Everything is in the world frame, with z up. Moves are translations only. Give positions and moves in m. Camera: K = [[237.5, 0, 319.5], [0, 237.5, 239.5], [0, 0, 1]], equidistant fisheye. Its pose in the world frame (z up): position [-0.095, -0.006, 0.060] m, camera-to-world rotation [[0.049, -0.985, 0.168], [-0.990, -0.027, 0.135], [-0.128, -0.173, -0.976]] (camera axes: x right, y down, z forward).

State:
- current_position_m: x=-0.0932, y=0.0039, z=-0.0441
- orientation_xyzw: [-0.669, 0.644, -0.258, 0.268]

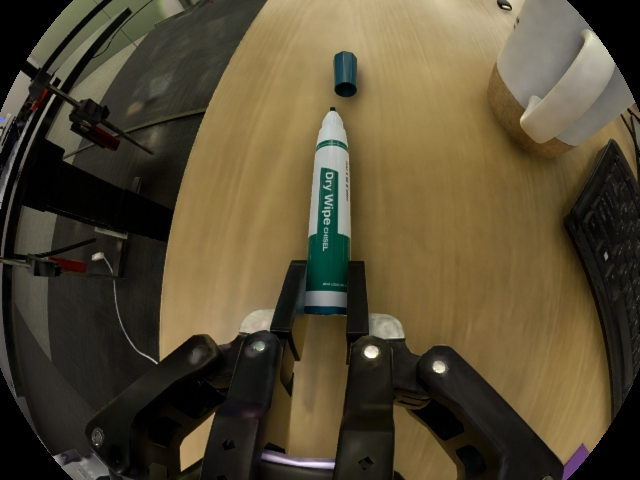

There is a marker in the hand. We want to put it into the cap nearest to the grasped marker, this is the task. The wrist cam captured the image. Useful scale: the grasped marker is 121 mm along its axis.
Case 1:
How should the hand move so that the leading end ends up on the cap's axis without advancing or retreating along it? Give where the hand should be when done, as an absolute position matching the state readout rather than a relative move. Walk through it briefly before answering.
Now at x=-0.0932, y=0.0039, z=-0.0441
Move by x=0.0001, y=-0.0082, z=0.0058
x: -0.0932 + 0.0001 = -0.0931
y: 0.0039 - 0.0082 = -0.0043
z: -0.0441 + 0.0058 = -0.0383
Answer: x=-0.0931, y=-0.0043, z=-0.0383
